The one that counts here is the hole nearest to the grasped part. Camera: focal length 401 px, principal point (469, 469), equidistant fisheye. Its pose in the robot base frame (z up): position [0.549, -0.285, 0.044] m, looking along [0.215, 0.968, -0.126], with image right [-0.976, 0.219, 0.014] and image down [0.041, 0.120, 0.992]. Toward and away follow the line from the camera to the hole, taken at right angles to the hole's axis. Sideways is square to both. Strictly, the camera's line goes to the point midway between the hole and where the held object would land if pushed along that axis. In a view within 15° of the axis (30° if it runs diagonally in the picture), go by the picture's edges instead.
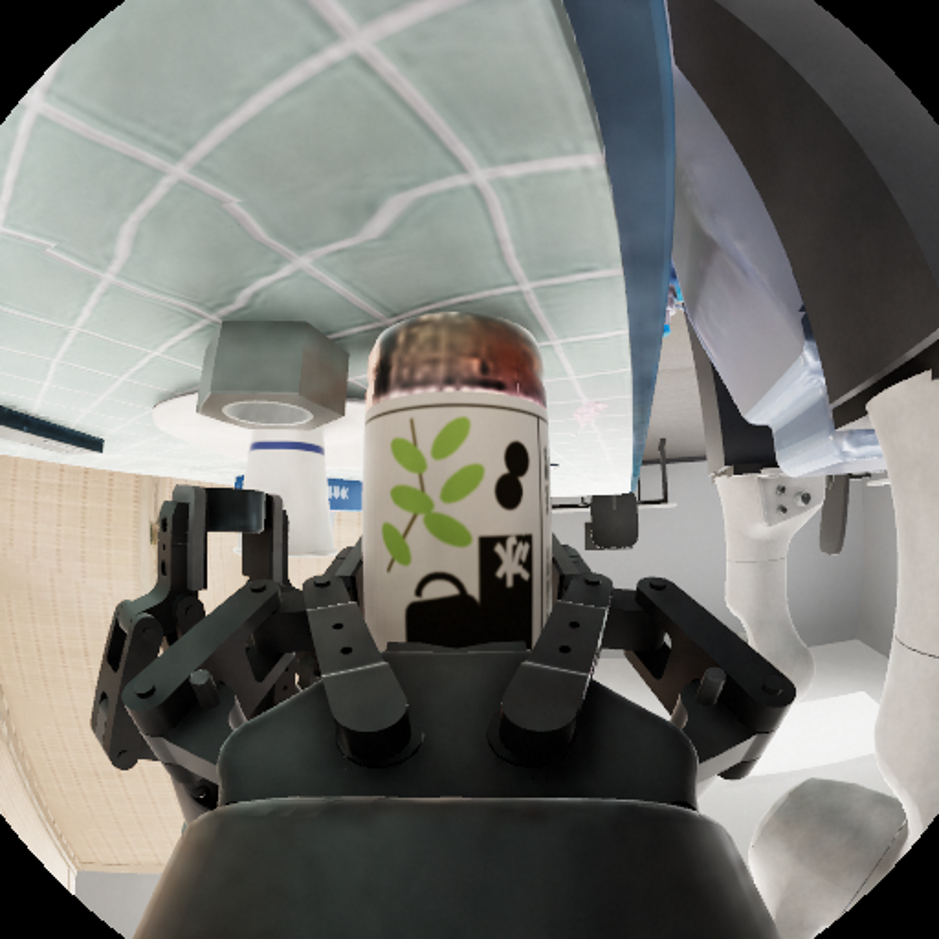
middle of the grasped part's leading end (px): (229, 490)
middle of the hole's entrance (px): (267, 414)
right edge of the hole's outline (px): (307, 418)
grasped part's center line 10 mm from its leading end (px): (228, 515)
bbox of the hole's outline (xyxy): [227, 402, 308, 424]
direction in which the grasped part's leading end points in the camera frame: [-0.02, -0.99, 0.13]
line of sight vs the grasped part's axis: 86°
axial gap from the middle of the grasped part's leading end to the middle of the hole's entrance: 27 mm
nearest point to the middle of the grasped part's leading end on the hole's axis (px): (262, 488)
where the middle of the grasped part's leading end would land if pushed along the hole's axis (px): (233, 424)

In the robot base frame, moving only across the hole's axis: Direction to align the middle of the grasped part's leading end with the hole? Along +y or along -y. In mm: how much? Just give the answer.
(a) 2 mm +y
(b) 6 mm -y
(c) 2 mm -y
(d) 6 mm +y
b

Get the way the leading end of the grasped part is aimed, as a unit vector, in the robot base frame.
[0.01, 0.00, -1.00]

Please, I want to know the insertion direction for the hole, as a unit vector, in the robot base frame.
[0.00, 0.00, -1.00]

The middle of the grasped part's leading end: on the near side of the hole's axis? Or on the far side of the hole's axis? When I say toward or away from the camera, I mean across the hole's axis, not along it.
far side

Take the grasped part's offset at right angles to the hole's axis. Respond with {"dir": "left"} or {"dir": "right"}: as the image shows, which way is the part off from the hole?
{"dir": "left"}

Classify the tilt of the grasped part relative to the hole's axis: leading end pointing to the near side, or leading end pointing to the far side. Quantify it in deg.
0°

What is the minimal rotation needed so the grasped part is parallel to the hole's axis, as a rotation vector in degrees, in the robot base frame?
[0, 0, 0]
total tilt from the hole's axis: 0°
